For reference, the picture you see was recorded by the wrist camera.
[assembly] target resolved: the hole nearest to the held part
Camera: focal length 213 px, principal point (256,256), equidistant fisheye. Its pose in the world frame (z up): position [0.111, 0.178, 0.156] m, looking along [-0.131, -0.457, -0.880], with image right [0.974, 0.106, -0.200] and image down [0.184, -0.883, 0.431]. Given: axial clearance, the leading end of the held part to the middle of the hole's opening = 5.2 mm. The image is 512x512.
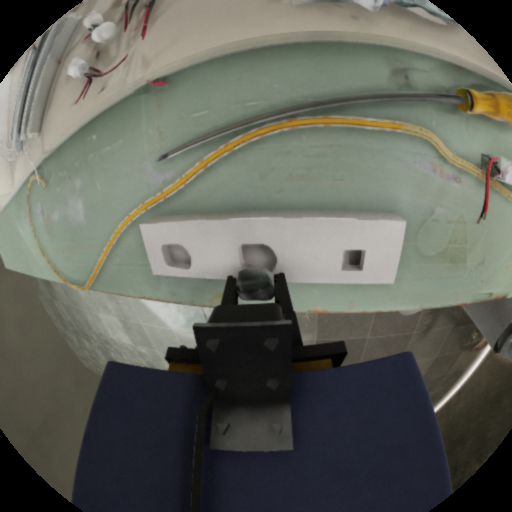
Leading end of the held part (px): (256,278)
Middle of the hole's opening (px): (257,258)
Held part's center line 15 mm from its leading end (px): (257,293)
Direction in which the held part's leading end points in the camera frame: [0.00, -0.57, 0.82]
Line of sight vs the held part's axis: 41°
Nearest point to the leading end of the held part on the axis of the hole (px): (256,262)
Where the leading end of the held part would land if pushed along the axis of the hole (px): (258,275)
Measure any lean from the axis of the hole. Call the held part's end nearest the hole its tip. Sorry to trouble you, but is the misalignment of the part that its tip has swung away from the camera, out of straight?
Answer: No
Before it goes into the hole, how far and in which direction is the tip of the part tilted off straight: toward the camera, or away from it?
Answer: 5° toward the camera
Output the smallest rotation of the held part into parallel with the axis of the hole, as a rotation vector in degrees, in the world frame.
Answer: [-8, -12, 0]
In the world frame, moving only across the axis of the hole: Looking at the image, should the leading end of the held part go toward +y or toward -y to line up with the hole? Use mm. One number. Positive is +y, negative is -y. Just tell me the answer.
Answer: 14
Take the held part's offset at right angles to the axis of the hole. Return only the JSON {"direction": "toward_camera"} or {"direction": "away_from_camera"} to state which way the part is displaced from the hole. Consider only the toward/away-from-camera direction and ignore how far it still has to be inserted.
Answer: {"direction": "away_from_camera"}
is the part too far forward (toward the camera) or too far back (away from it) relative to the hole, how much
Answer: too far back, 13 mm
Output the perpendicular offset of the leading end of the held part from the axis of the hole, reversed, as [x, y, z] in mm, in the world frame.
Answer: [-1.9, 13.7, 0.0]
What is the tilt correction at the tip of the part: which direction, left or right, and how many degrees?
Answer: Right, 14°
